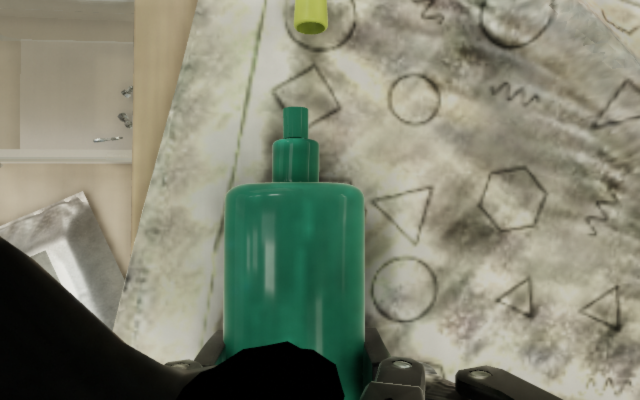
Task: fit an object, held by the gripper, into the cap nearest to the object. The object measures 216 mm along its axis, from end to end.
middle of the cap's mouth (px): (310, 28)
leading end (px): (295, 109)
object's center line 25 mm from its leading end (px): (295, 183)
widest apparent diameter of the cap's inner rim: 28 px
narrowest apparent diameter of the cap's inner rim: 12 px
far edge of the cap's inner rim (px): (310, 34)
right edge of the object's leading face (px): (308, 109)
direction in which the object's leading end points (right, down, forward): [0.00, -1.00, 0.02]
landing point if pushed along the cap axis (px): (296, 25)
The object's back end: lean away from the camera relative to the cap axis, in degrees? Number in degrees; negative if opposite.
0
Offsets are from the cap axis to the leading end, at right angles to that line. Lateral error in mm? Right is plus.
-5 mm
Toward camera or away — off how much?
2 mm toward the camera.
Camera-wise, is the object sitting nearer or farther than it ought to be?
nearer
